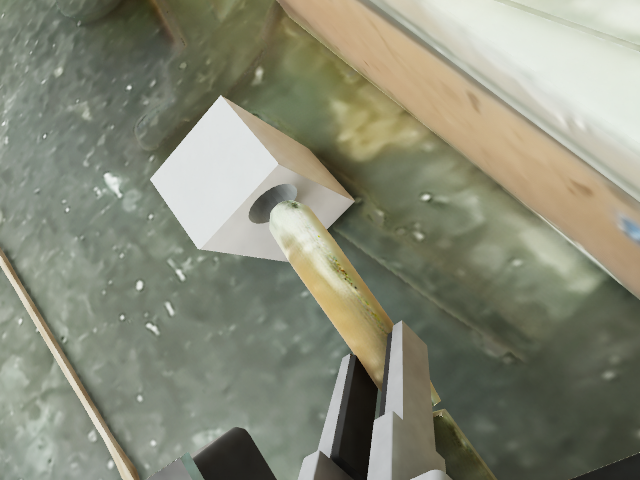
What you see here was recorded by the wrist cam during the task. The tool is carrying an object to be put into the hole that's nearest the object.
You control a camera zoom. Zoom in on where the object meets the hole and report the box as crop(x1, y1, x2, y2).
crop(220, 170, 430, 380)
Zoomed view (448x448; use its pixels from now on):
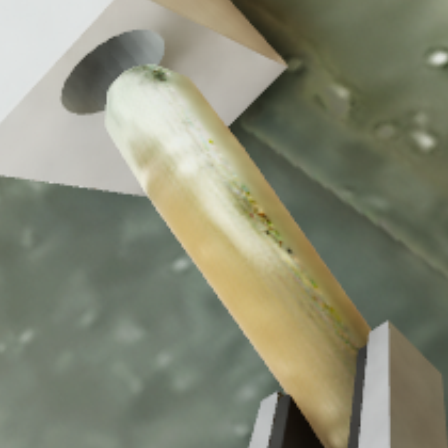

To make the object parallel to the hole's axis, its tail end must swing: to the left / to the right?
right

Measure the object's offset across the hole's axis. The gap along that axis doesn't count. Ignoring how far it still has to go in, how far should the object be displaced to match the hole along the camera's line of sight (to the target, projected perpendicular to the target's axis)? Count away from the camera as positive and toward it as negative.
-2 mm
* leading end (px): [133, 82]
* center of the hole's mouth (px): [113, 73]
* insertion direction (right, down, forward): [-0.59, -0.72, 0.37]
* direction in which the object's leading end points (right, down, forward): [-0.54, -0.75, 0.38]
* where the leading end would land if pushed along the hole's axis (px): [124, 70]
